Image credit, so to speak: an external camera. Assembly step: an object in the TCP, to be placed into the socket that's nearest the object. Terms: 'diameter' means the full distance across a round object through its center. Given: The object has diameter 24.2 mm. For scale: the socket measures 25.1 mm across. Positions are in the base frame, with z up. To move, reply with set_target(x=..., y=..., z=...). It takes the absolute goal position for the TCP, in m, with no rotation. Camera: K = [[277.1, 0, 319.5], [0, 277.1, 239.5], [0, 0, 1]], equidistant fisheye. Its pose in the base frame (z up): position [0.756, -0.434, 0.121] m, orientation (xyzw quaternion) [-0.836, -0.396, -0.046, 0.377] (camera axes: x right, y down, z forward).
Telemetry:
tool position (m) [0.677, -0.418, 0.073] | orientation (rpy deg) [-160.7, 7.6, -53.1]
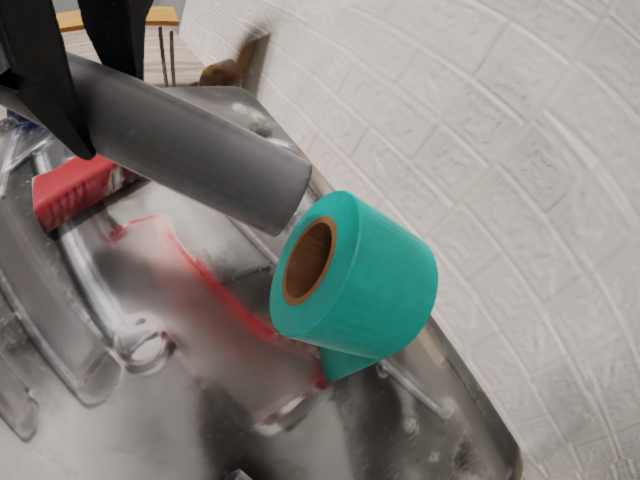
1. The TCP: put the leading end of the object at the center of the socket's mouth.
set_target(x=0.691, y=-0.419, z=0.060)
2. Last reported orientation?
[-160.7, 7.6, -53.1]
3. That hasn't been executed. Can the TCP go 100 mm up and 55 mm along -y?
set_target(x=0.677, y=-0.473, z=0.173)
